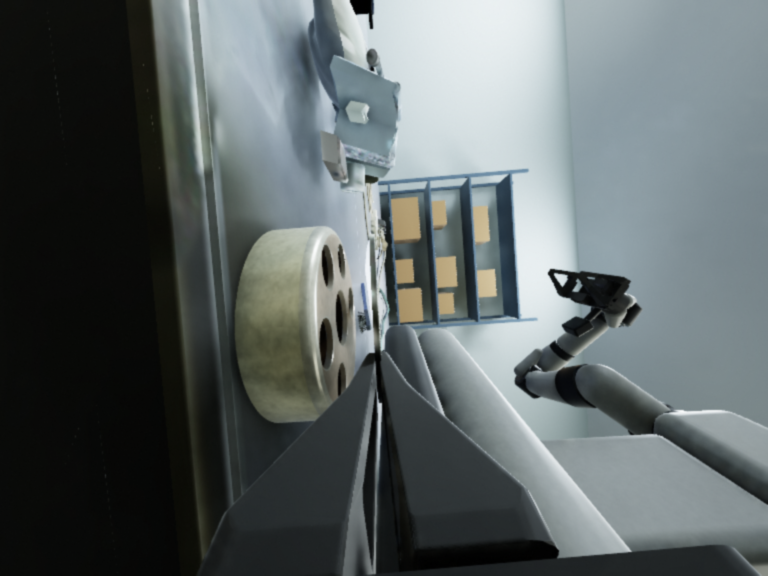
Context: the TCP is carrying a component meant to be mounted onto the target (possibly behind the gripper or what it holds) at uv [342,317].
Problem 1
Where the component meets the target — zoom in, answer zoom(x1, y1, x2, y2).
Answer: zoom(140, 190, 490, 540)
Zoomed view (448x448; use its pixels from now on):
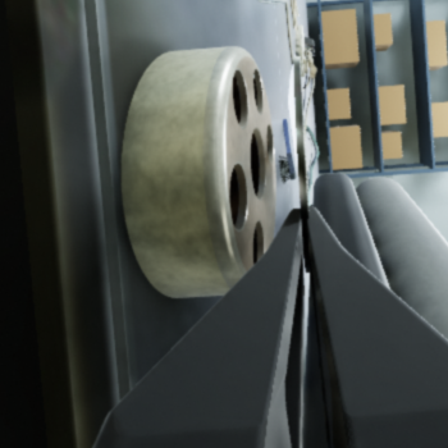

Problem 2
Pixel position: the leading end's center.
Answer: (300, 160)

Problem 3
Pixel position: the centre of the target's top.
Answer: (259, 163)

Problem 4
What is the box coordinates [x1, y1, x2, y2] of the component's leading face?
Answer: [293, 57, 306, 272]

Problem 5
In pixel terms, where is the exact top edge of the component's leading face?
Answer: (295, 61)

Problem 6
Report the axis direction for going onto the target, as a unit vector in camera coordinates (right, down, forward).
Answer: [-1.00, 0.07, 0.03]

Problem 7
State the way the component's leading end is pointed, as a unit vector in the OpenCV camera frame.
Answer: [-1.00, 0.06, -0.03]

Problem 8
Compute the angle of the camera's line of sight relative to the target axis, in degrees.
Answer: 78°

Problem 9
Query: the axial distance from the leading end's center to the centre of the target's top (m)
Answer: 0.019 m

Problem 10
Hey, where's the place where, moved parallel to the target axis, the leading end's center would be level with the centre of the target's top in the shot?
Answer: (258, 163)

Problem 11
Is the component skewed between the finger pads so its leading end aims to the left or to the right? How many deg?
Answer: Can't tell exactly from this view: somewhere between 111° left and 57° left. I'd look again from closer, or from another side.

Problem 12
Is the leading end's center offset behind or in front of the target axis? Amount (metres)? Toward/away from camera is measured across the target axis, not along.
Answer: Hard to tell from this view: probably between 0.010 m in front and 0.002 m behind. A closer look or another angle would help.

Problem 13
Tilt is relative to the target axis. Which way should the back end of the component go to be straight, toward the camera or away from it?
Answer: Toward the camera, by 3°.

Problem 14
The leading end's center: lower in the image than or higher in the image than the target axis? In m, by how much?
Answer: 0.000 m
